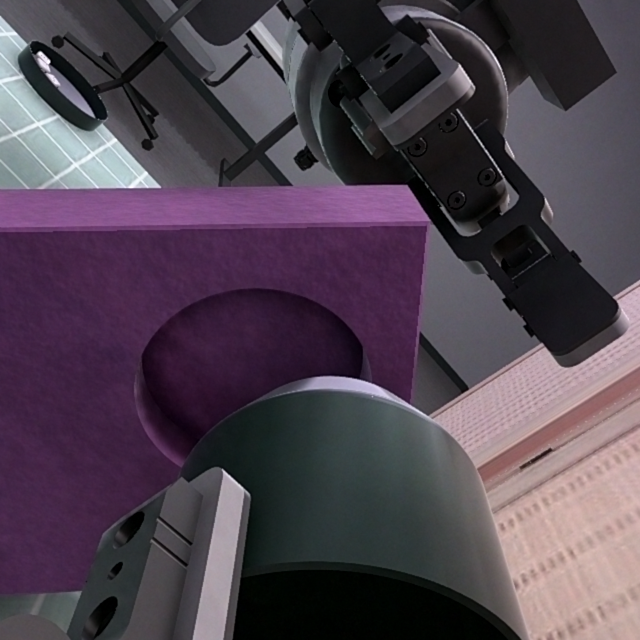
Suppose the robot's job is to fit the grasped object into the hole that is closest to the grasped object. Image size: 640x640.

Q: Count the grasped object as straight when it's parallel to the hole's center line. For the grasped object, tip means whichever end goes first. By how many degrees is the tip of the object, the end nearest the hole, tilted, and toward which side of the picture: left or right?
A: 7.5° to the right
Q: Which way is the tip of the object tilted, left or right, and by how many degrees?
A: Right, 7.5 degrees
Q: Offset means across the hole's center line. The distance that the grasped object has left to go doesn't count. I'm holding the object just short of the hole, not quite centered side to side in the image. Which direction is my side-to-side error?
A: Rightward.
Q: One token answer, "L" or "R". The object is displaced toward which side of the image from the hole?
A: R
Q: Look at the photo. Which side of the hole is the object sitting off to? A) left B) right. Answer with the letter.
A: B
